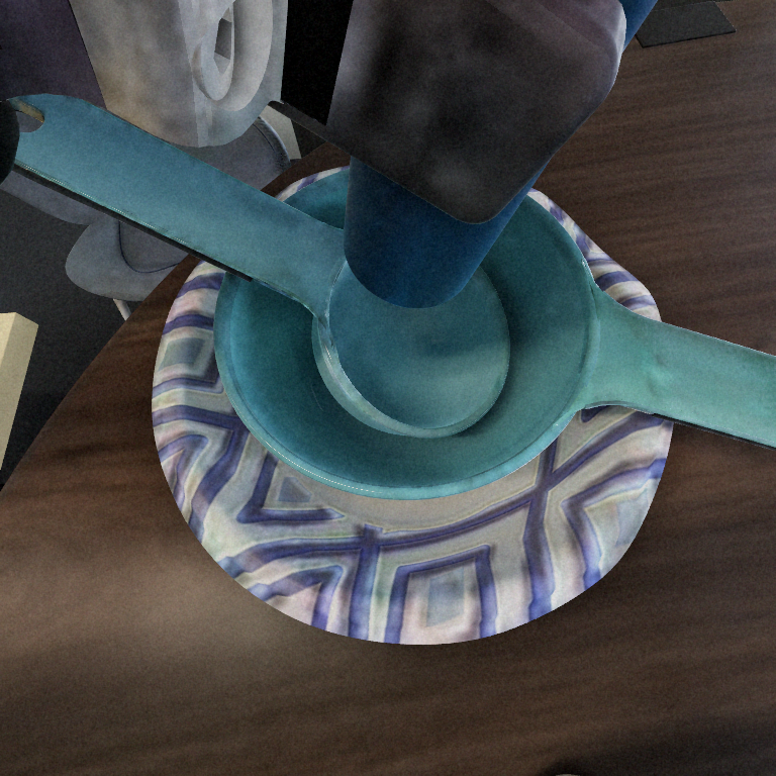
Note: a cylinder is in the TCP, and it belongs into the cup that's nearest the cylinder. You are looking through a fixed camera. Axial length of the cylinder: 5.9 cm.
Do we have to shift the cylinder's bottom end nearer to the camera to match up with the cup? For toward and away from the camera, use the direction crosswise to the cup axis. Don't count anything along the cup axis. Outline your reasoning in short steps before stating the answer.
Leading end at (409, 249), cup at (403, 303)
Gap along the axis ≈ 7.3 mm
Pushed straight in, it lands at (409, 269)
Its miss has a component of 33.4 px further from the camera
Scale that way ≈ 3.57 px/mm
Offset = 33.4 / 3.57 = 9.4 mm
Answer: Yes

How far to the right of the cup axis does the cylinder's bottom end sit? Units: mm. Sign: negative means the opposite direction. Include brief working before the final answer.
Leading end at (409, 249), cup at (403, 303)
Gap along the axis ≈ 7.3 mm
Pushed straight in, it lands at (409, 269)
Its miss has a component of 5.6 px to the right
Scale that way ≈ 4.16 px/mm
Offset = 5.6 / 4.16 = 1.3 mm
Answer: 1.3

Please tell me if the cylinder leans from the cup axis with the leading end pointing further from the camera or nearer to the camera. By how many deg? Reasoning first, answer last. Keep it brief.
Leading end at (409, 249)
10 mm back along its center line: (420, 219)
If it were straight, that would be at (410, 216)
The difference has a component of 1.7 px nearer to the camera
At about 3.96 px/mm, that's 1.7 / 3.96 = 0.4 mm
Its upper end leans asin(0.4 / 10) = 2° that way, so its leading end points further from the camera
Answer: Further, 2°

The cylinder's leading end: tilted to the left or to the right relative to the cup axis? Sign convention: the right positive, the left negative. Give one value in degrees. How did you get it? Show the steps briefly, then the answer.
Leading end at (409, 249)
10 mm back along its center line: (420, 219)
If it were straight, that would be at (410, 216)
The difference has a component of 10.5 px to the right
At about 4.95 px/mm, that's 10.5 / 4.95 = 2.1 mm
Its upper end leans asin(2.1 / 10) = 12° that way, so its leading end points to the left
Answer: -12
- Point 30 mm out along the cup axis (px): (403, 205)
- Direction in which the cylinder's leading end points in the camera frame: [-0.17, 0.28, 0.95]
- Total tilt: 12°
